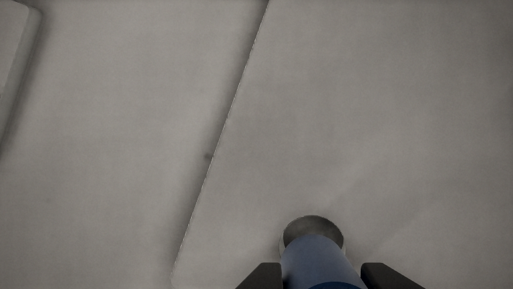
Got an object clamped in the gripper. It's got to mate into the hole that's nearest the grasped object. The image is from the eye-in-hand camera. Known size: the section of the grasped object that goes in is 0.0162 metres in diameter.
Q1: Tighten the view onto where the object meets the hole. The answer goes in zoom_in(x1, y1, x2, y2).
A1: zoom_in(250, 179, 360, 289)
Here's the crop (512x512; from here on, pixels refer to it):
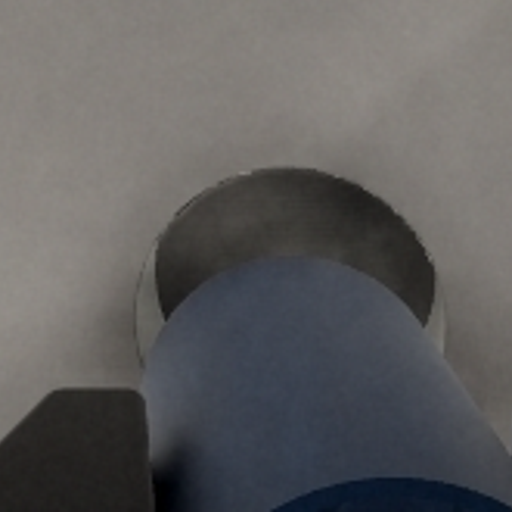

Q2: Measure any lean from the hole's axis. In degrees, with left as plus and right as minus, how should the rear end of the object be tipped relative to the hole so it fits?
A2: +5°

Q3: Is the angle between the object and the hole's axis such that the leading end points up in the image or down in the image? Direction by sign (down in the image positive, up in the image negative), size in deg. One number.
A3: 3

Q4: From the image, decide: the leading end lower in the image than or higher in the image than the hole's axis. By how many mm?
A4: 3 mm lower

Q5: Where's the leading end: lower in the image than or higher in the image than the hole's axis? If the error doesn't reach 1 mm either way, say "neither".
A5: Lower

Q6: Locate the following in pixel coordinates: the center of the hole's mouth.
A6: (289, 323)

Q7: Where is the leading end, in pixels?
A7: (292, 407)

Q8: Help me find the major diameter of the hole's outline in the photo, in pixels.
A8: 313

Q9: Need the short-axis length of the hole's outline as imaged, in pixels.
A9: 301

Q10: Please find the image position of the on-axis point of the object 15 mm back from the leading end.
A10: (314, 473)

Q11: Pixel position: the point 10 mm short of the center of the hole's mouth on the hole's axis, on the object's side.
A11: (284, 365)

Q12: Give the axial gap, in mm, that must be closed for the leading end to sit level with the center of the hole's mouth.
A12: Hard to tell from nearly end-on: about 0 to 14 mm. A look from the side would help.

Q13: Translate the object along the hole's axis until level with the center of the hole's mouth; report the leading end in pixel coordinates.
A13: (294, 385)

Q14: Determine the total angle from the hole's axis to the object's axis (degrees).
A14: 6
